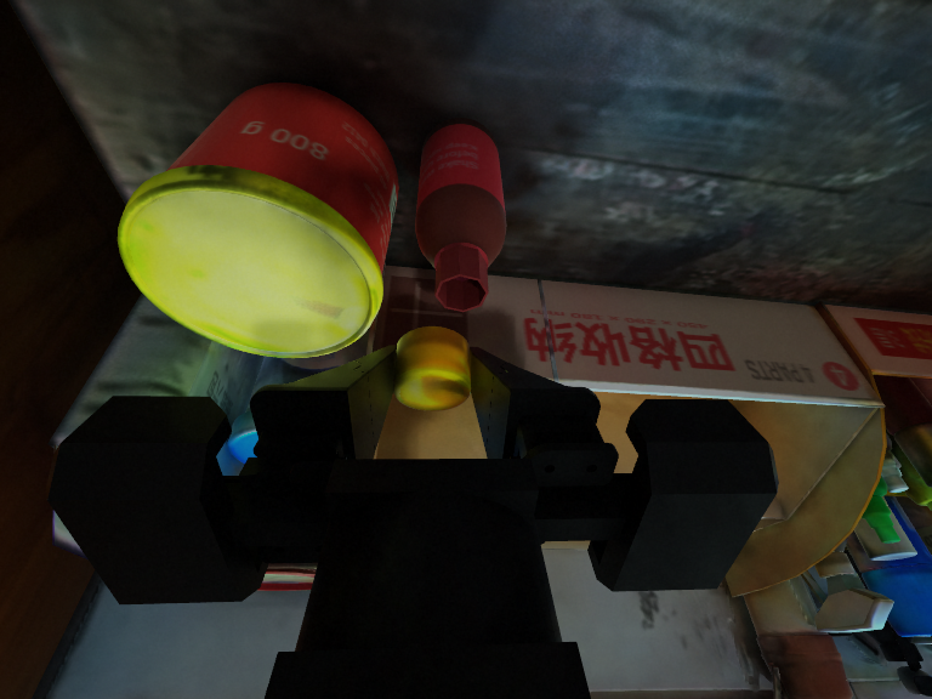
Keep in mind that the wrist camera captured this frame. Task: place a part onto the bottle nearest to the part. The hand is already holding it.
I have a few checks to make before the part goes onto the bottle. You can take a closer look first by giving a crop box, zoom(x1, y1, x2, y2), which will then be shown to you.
zoom(320, 200, 530, 410)
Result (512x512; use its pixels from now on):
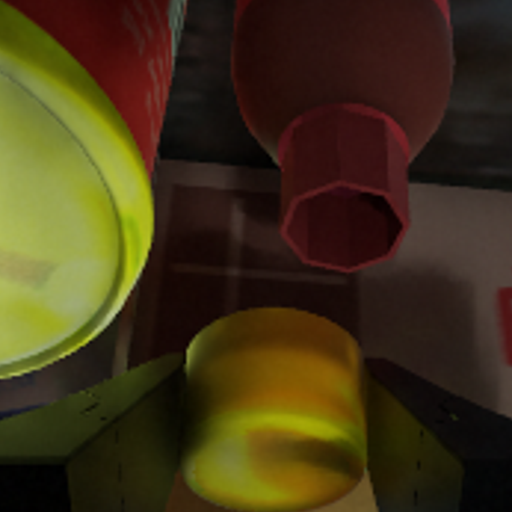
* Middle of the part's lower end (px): [275, 356]
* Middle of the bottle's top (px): [344, 229]
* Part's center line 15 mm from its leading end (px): [274, 421]
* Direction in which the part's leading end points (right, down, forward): [-0.02, -0.80, 0.60]
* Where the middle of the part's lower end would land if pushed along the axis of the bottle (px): [281, 217]

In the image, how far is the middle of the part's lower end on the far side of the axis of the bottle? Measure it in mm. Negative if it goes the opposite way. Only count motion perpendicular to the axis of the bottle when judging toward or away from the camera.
-3

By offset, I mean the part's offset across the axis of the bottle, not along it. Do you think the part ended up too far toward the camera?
Yes

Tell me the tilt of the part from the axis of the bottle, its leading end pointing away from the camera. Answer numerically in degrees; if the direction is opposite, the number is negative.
0
